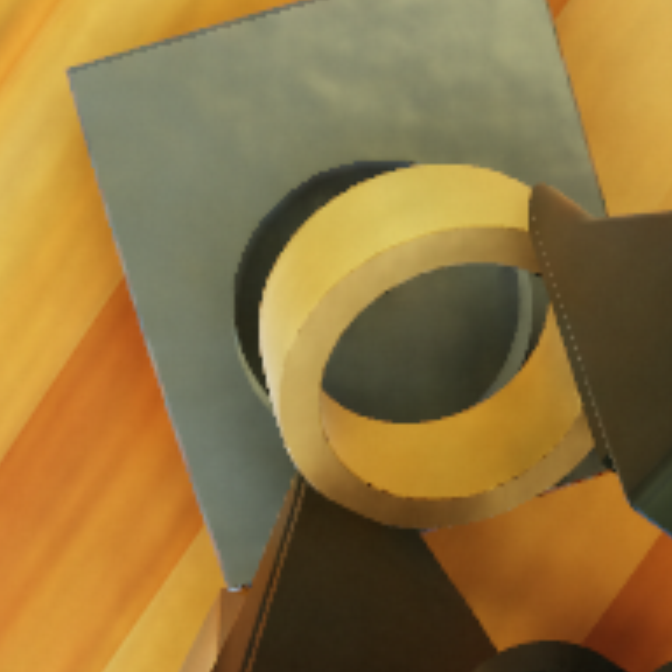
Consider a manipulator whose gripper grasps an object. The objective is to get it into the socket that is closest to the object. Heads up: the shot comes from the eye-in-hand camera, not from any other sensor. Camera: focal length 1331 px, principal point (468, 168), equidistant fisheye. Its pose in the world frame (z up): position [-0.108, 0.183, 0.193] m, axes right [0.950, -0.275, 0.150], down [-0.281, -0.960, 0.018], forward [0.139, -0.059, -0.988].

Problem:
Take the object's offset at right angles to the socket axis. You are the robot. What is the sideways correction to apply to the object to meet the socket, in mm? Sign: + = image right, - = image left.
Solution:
-3.1 mm

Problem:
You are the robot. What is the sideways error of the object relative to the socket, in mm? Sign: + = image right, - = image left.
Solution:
+3.1 mm

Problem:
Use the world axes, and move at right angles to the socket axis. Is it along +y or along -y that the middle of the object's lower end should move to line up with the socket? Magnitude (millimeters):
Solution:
1.1 mm -y

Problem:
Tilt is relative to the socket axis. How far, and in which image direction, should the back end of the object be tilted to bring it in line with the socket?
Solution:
7° to the left

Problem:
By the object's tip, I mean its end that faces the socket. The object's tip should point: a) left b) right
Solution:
b

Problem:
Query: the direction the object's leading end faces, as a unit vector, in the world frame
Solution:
[-0.02, 0.42, -0.91]

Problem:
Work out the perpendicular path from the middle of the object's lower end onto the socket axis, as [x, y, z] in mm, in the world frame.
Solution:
[-3.5, -1.1, 0.0]

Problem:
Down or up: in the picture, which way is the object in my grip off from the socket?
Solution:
up

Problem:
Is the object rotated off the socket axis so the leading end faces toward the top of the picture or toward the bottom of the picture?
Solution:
Up

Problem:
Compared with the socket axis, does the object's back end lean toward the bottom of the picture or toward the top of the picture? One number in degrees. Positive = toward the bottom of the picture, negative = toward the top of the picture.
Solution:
+23
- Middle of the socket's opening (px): (383, 311)
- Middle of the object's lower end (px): (425, 317)
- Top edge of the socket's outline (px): (382, 159)
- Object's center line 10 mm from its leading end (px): (447, 362)
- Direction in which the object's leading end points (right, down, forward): [-0.27, -0.41, 0.87]
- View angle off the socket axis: 9°
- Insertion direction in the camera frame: [-0.15, -0.02, 0.99]

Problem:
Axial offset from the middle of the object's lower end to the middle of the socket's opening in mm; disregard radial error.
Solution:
Hard to tell when looking along the axis: probably 8 to 26 mm. A look from the side would settle it.
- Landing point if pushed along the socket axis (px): (406, 295)
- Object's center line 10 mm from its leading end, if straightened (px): (436, 328)
